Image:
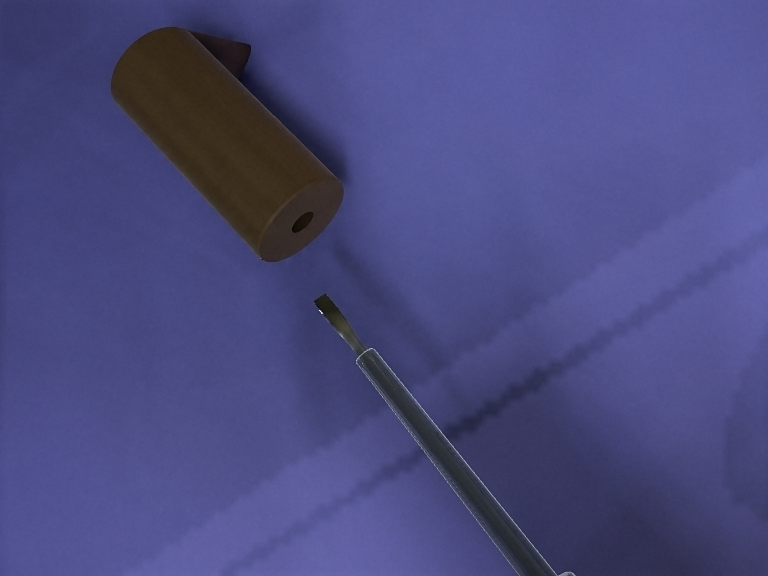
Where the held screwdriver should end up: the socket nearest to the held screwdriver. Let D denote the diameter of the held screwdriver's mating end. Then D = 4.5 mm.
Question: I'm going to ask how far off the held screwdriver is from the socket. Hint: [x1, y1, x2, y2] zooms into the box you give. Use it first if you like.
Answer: [150, 120, 470, 440]
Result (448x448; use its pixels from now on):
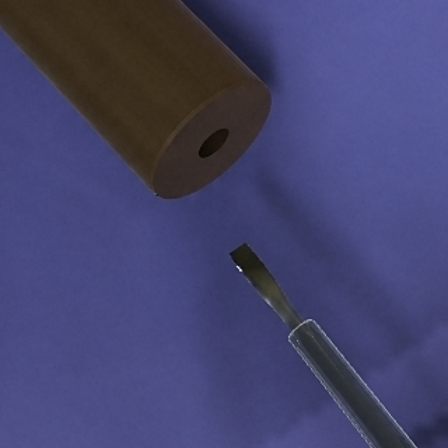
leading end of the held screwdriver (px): x=237, y=248
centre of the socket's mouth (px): x=213, y=143
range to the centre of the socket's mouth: 15.2 cm
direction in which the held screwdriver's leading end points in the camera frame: [-0.61, -0.74, 0.27]
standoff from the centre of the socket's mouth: 15.4 mm
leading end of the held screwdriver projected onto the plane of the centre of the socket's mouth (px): x=166, y=173

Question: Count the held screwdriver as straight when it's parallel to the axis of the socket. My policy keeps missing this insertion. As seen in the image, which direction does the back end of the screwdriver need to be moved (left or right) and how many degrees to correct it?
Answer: Right, 5 degrees

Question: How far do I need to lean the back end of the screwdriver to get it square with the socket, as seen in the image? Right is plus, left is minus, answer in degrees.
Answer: 5°

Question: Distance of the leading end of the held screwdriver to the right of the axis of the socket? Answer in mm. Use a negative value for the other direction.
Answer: -7.9

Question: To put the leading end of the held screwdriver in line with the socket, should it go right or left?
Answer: right

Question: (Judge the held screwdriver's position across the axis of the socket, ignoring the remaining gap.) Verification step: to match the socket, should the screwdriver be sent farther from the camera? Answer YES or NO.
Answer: YES

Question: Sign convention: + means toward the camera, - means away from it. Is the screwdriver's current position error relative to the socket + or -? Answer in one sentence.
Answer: The error is +.
